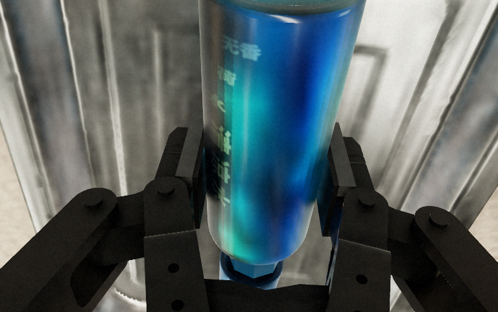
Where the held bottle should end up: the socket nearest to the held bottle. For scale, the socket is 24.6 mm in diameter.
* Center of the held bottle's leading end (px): (254, 254)
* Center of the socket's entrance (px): (251, 259)
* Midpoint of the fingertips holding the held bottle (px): (263, 147)
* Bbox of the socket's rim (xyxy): [224, 238, 278, 283]
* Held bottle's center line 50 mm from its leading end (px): (262, 179)
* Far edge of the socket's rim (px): (255, 238)
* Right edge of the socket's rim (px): (278, 264)
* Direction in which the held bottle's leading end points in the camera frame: [-0.05, 0.70, 0.72]
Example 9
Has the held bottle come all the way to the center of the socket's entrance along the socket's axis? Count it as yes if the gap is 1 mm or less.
No
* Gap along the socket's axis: 6.3 mm
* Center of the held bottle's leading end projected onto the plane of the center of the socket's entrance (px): (252, 262)
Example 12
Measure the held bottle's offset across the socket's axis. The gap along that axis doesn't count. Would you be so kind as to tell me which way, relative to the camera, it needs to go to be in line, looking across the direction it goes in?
Away from the camera
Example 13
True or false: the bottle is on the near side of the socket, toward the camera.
True
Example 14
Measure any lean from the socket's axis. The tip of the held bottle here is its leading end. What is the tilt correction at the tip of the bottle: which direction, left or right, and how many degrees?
Left, 2°
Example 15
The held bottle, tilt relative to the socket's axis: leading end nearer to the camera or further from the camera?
Further
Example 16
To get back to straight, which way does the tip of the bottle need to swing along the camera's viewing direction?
Toward the camera
